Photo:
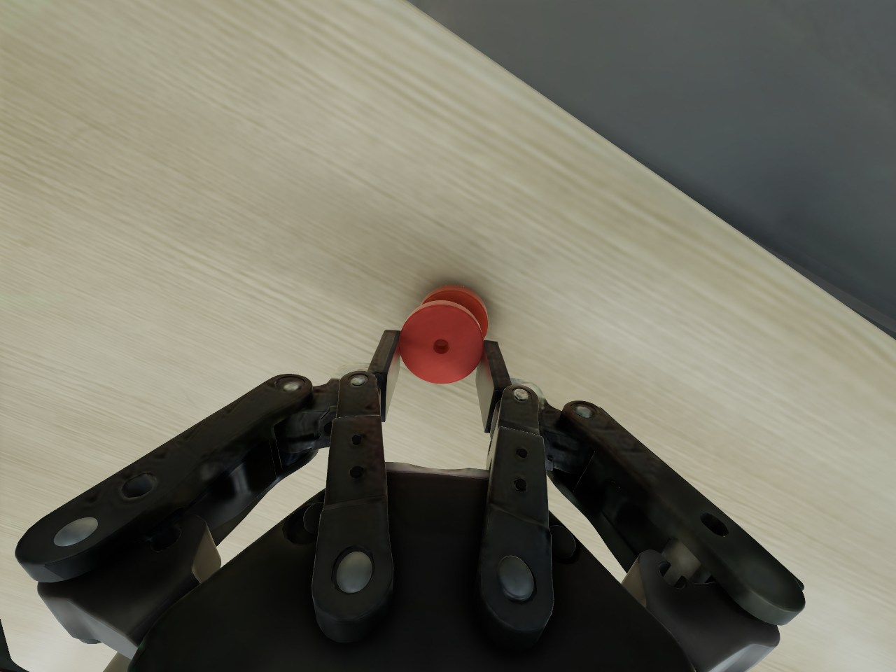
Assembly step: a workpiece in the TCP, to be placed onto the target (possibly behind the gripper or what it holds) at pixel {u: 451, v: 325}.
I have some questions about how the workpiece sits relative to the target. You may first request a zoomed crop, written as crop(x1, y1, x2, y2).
crop(360, 250, 520, 410)
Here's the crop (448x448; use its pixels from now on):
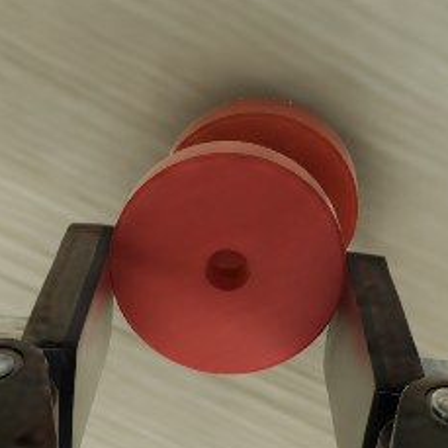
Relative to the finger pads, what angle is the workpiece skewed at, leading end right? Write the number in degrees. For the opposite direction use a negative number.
1
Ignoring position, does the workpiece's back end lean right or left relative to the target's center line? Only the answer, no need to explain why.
right
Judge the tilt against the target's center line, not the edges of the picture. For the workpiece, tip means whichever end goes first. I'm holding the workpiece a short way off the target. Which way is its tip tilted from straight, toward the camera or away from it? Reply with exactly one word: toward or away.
away
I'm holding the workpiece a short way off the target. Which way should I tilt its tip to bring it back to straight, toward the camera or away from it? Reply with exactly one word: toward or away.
toward
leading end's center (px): [228, 249]
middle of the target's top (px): [256, 211]
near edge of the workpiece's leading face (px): [245, 139]
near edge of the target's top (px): [272, 114]
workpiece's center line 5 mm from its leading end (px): [228, 259]
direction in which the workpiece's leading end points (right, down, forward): [0.00, -0.31, 0.95]
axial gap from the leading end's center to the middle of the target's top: 15.8 mm
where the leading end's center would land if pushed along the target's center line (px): [236, 208]
